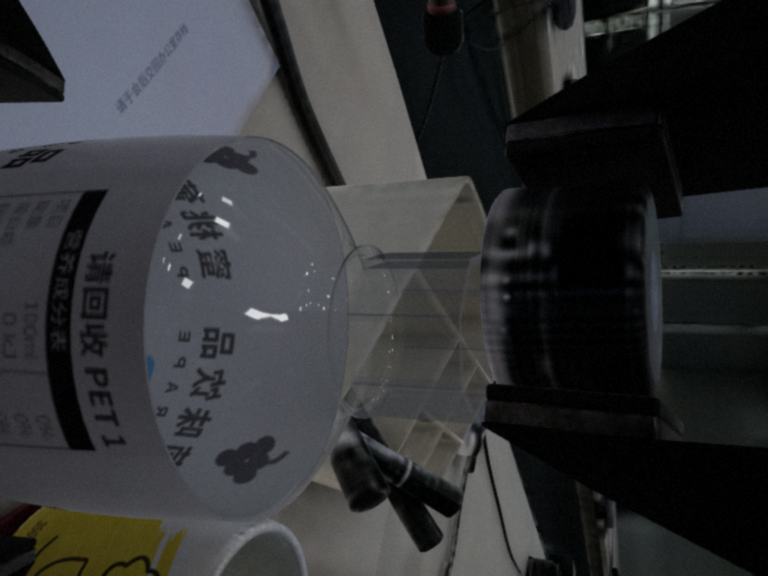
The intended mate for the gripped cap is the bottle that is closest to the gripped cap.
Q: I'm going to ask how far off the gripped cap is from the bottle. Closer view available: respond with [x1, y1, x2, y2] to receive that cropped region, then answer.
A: [338, 110, 768, 540]
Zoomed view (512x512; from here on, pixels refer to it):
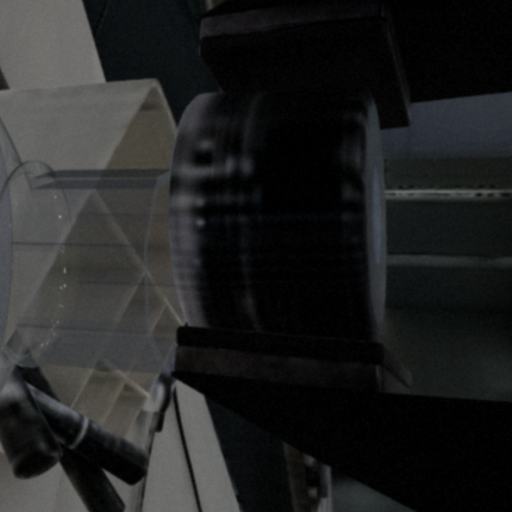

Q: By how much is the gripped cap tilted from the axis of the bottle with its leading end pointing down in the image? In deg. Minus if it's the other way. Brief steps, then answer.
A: Leading end at [207, 219]
20 mm back along its center line: [374, 216]
If it were straight, that would be at [375, 220]
The difference has a component of 4.2 px up in the image
At about 8.47 px/mm, that's 4.2 / 8.47 = 0.5 mm
Its rear end leans asin(0.5 / 20) = 1° that way, so its leading end points down in the image
Final answer: 1

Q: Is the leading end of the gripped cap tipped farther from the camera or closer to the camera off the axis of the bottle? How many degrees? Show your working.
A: If it were straight, the gripped cap would be seen about 80° from end-on
It's seen about 74° from end-on
Its rear end leans 80 - 74 = 6° closer to the camera, so its leading end points farther from the camera
Final answer: 6° farther

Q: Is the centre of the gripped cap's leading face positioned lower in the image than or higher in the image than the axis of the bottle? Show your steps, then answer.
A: Leading end at [207, 219], bottle at [169, 268]
Gap along the axis ≈ 4.4 mm
Pushed straight on, it lands at [172, 219]
Its miss has a component of 49.2 px up in the image
Scale that way ≈ 7.77 px/mm
Offset = 49.2 / 7.77 = 6.3 mm
Final answer: Higher

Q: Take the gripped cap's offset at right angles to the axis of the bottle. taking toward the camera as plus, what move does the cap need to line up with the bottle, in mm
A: +1.7 mm

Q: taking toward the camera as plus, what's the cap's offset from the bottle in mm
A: -1.7 mm
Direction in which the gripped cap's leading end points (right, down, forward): [-0.90, 0.02, 0.45]
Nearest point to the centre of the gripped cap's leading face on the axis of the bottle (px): [204, 269]
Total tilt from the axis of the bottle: 6°
